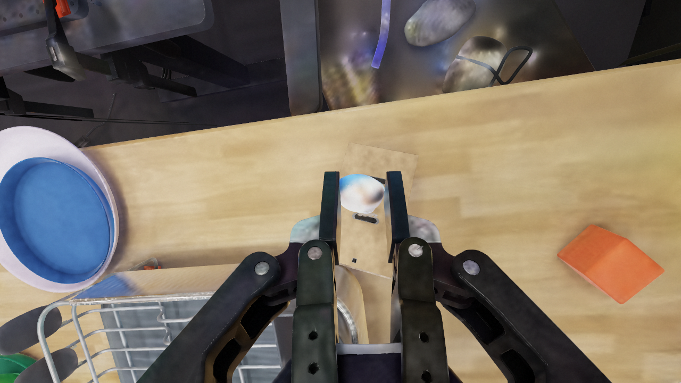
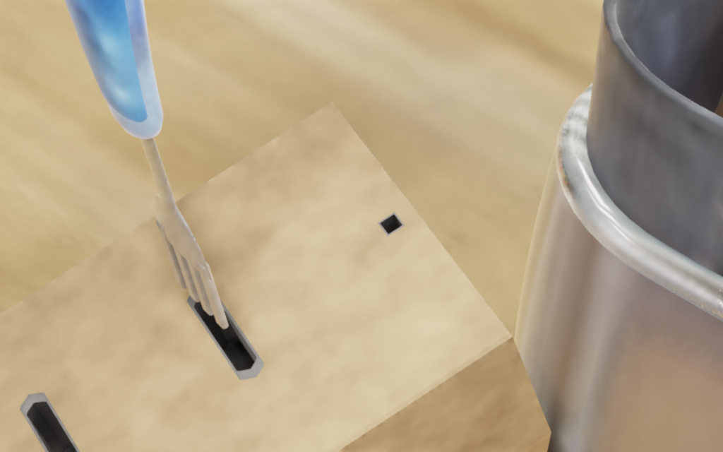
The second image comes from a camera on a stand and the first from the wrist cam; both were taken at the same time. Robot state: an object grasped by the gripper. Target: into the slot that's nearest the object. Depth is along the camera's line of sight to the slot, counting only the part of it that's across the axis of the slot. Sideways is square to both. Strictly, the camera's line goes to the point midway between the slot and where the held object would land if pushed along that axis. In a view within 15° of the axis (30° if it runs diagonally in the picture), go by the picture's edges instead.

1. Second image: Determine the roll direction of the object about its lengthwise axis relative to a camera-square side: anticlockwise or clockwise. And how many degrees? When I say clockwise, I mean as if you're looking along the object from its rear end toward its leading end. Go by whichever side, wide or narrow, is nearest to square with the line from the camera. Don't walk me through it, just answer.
Anticlockwise, 20°
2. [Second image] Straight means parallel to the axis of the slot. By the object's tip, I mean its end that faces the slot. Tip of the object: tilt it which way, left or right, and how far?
7° to the right
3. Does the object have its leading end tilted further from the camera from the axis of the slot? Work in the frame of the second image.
No
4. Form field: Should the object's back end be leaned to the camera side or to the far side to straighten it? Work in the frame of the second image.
The back end should be leaned 4° to the camera side.
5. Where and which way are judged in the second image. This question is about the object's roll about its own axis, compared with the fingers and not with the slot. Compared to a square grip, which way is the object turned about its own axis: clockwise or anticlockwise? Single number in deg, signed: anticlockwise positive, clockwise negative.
-8
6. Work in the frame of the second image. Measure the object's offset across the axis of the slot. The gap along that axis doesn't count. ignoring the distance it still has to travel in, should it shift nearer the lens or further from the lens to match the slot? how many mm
nearer the lens, 2 mm
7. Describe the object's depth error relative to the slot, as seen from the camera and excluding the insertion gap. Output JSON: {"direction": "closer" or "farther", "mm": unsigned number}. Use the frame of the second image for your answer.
{"direction": "farther", "mm": 2}
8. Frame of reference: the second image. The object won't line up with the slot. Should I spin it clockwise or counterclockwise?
Spin it 8° clockwise.
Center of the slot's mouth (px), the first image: (365, 218)
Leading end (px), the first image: (367, 216)
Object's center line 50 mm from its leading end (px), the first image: (365, 209)
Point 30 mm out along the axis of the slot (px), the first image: (363, 210)
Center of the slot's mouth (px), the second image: (224, 331)
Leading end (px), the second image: (202, 304)
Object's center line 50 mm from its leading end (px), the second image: (147, 142)
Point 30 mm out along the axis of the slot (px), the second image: (181, 256)
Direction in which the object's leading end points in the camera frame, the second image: [0.17, 0.64, 0.75]
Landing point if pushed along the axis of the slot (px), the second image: (215, 326)
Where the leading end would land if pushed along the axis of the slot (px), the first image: (368, 218)
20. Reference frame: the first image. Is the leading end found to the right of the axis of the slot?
Yes
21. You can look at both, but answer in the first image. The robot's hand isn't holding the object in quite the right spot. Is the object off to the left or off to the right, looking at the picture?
It's off to the right.
